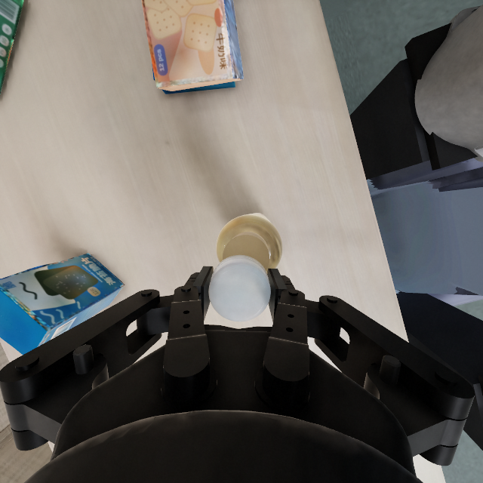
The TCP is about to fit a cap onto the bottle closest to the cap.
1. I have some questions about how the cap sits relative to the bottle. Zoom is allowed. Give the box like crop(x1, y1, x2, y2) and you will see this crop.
crop(180, 220, 320, 360)
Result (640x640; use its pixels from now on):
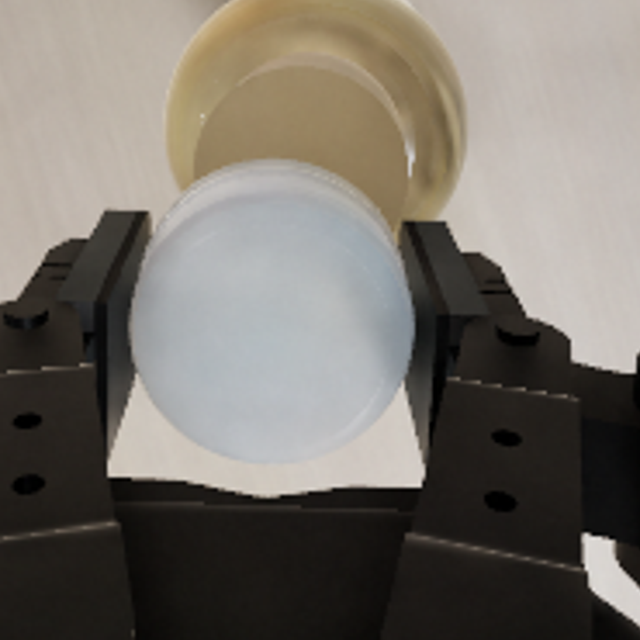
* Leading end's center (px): (272, 286)
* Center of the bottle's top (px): (300, 173)
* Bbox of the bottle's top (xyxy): [193, 65, 409, 279]
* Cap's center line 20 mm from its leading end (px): (271, 336)
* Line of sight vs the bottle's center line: 13 degrees
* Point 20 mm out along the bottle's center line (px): (290, 203)

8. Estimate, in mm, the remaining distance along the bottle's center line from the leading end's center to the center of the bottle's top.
Hard to tell when looking along the axis: about 4 to 21 mm. A side view would help.
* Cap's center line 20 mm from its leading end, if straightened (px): (258, 333)
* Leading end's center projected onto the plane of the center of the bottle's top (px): (277, 270)

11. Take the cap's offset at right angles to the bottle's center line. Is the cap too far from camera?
Yes

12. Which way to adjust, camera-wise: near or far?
Near.
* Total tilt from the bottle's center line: 5 degrees
